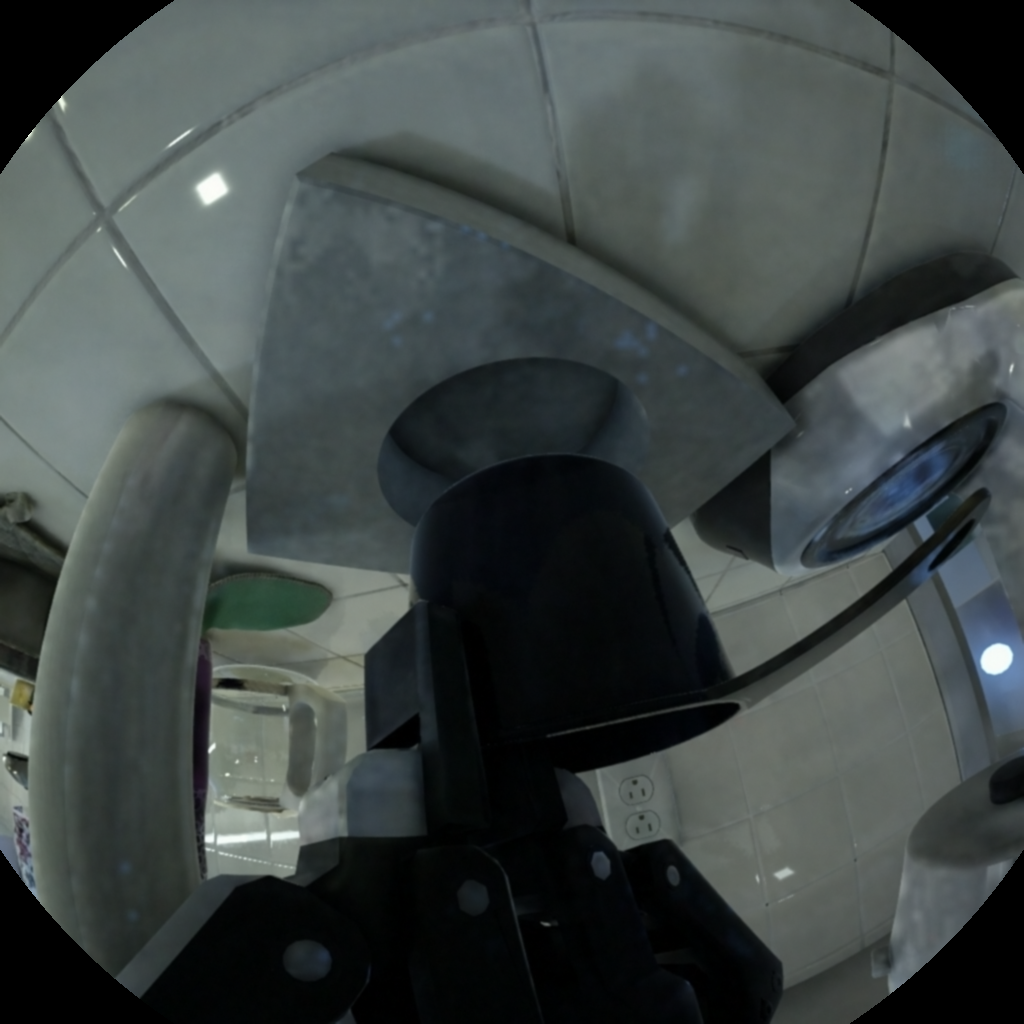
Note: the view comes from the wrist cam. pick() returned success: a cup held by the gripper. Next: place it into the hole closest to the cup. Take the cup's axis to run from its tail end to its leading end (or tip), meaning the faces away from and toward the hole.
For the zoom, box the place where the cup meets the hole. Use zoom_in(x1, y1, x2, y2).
zoom_in(250, 240, 820, 810)
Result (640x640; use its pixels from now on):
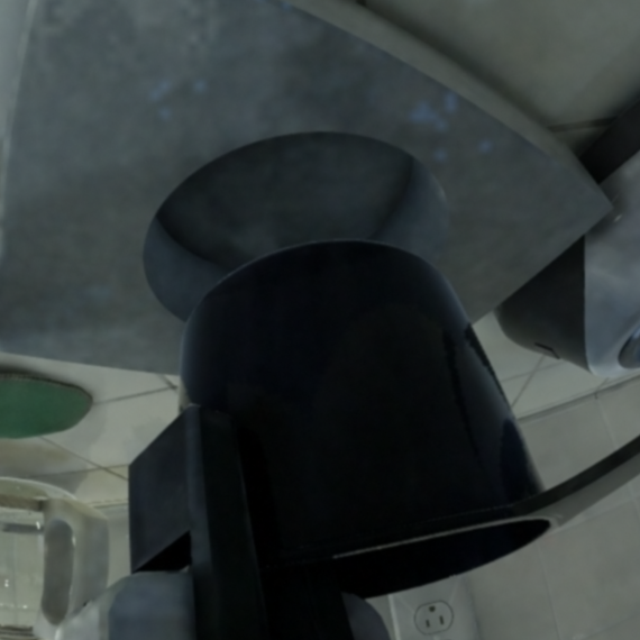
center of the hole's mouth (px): (301, 261)
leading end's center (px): (321, 338)
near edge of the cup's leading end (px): (299, 239)
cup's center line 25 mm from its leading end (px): (339, 425)
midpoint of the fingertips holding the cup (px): (212, 454)
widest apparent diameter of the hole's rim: 310 px
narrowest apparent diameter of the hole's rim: 203 px
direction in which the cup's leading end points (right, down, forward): [-0.13, -0.74, 0.66]
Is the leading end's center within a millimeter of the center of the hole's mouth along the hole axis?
no
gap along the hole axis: 15.8 mm
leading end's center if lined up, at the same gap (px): (312, 313)
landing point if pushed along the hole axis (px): (310, 289)
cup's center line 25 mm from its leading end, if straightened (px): (341, 430)
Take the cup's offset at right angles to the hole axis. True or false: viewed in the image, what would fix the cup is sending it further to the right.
False
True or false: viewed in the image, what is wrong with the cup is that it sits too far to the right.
True
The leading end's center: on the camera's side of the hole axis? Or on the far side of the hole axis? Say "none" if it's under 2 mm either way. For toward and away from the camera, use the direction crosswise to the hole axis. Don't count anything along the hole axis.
far side
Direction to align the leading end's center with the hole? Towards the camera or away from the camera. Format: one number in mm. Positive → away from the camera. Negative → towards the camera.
-12.7
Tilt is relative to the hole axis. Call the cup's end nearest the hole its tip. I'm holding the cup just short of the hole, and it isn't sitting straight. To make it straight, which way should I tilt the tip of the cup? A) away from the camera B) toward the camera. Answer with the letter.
B
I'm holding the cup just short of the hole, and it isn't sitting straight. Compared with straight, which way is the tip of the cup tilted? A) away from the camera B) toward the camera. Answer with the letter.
A
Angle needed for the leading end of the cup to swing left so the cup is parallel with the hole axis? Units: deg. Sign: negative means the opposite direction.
1
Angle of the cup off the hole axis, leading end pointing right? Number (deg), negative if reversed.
1
